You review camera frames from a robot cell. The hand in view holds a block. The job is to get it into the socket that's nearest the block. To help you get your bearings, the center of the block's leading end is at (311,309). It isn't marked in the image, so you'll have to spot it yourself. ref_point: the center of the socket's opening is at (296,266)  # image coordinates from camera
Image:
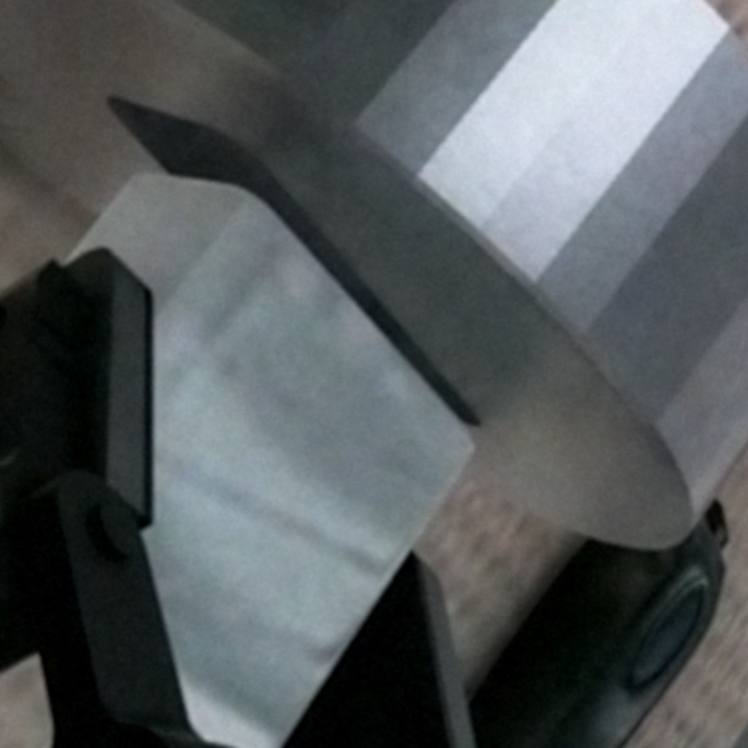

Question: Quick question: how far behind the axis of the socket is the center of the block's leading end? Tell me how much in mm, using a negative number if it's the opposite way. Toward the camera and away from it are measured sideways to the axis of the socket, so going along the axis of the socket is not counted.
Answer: 2.7
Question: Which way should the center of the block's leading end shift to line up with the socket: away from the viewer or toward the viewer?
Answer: toward
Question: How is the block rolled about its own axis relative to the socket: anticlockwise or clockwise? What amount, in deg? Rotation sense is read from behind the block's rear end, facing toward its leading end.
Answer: anticlockwise, 4 degrees
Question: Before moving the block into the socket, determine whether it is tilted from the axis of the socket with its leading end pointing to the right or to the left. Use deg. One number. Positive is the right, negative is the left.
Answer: -3
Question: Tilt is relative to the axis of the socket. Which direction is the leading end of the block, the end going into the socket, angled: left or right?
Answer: left
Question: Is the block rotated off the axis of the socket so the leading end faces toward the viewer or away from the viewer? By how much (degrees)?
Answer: away, 5 degrees
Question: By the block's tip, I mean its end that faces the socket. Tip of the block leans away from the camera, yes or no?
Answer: Yes
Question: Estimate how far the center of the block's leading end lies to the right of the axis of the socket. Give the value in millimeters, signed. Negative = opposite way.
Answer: 4.8
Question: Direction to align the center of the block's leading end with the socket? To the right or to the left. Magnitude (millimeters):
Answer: left, 4.8 mm
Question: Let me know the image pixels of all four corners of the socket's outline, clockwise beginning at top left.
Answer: (90,88), (240,136), (496,438), (337,361)
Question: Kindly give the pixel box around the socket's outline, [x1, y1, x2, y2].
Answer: [90, 88, 496, 438]
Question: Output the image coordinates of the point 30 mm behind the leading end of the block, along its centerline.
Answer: (169,505)
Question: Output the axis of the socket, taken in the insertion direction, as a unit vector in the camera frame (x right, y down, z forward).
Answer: [0.62, -0.75, 0.23]
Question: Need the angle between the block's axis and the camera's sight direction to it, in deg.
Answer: 73 degrees
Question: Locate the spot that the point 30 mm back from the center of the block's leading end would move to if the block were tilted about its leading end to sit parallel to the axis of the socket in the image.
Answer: (158,499)
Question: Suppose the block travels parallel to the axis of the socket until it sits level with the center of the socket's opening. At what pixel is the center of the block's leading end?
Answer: (323,294)
